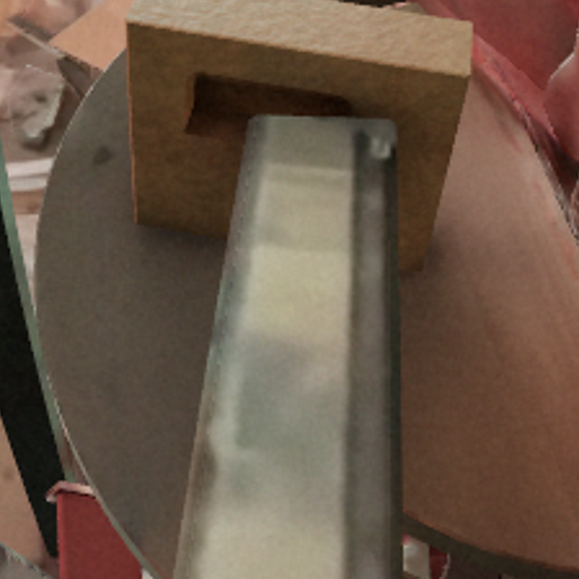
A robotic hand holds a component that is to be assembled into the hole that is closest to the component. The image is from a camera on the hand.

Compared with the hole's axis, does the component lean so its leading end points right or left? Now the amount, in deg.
8 deg left
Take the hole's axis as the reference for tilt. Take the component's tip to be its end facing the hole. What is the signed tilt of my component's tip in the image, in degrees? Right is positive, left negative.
-8°
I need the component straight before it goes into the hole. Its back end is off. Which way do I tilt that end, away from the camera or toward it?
Away from the camera.
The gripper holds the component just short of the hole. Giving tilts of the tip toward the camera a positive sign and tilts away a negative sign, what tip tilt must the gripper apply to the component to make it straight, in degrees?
+6°
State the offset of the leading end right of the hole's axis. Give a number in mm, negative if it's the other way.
+14.5
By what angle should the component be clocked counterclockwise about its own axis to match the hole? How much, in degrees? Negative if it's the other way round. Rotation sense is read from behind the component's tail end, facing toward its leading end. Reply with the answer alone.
-2
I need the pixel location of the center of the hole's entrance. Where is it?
(265, 116)
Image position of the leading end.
(320, 142)
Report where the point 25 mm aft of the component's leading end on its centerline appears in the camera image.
(322, 214)
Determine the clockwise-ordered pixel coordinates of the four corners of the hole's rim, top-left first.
(184, 69), (353, 97), (343, 160), (184, 133)
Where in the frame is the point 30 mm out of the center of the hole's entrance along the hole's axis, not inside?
(242, 204)
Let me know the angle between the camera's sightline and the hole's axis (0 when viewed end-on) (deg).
44
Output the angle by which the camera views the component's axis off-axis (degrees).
40
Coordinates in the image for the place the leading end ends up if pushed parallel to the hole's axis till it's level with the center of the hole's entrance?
(323, 127)
